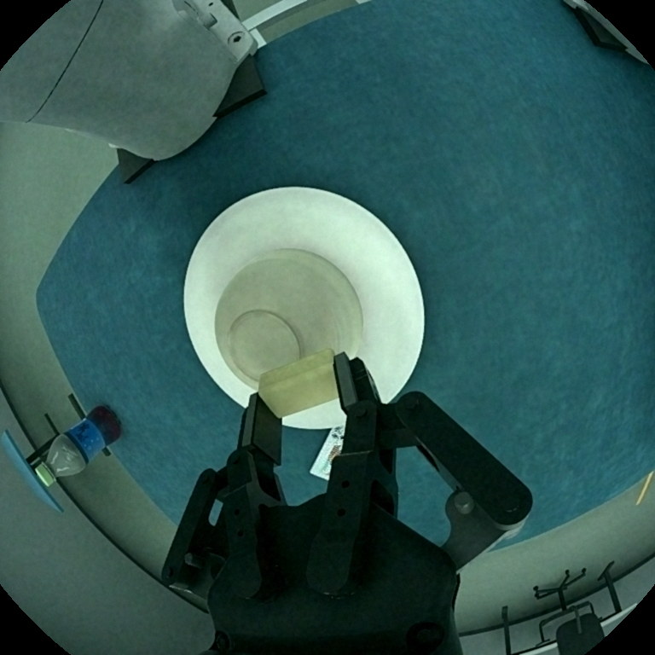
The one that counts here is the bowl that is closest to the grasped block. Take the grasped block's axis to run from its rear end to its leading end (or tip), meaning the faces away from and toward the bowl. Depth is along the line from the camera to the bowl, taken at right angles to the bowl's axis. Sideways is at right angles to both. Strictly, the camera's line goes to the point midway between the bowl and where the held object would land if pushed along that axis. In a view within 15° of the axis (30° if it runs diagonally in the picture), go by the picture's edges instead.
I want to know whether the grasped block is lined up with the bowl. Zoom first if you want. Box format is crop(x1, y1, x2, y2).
crop(180, 190, 510, 520)
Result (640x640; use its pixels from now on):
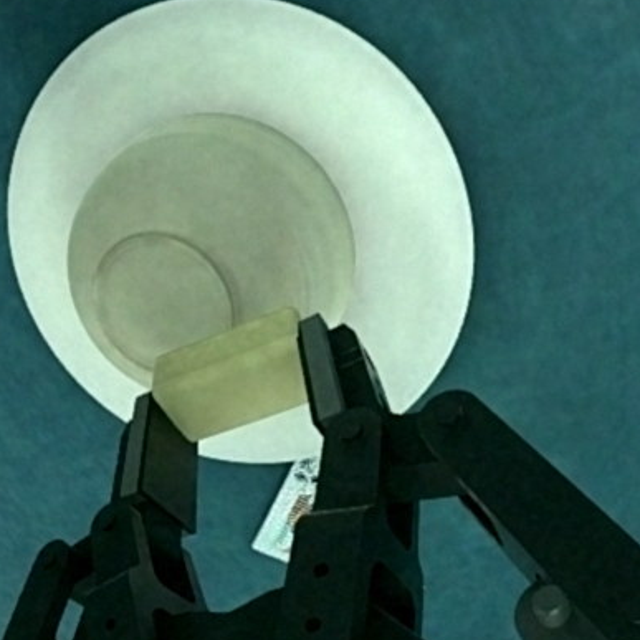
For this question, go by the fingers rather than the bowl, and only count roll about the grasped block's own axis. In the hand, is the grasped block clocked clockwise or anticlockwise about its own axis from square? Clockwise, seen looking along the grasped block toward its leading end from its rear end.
clockwise
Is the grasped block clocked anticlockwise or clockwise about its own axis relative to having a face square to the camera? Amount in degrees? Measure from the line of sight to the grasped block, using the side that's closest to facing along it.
anticlockwise, 21 degrees
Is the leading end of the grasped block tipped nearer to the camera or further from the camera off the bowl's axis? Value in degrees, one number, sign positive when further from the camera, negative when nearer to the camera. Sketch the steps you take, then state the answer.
Leading end at [237, 358]
10 mm back along its center line: [240, 383]
If it were straight, that would be at [227, 375]
The difference has a component of 0.5 px further from the camera
At about 3.11 px/mm, that's 0.5 / 3.11 = 0.2 mm
Its rear end leans asin(0.2 / 10) = 1° that way, so its leading end points nearer to the camera
Answer: -1
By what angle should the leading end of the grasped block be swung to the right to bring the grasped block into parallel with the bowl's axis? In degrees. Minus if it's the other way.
24
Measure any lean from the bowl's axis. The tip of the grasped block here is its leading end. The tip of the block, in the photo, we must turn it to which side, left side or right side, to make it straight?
right
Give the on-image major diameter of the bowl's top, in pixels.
154 px
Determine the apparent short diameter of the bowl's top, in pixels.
127 px
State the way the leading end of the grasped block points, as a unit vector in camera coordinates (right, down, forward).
[-0.13, -0.56, 0.82]
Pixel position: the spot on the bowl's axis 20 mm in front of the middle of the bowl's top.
[132, 335]
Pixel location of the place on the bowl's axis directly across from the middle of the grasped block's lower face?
[134, 333]
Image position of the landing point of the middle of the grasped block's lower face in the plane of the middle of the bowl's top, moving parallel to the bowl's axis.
[254, 329]
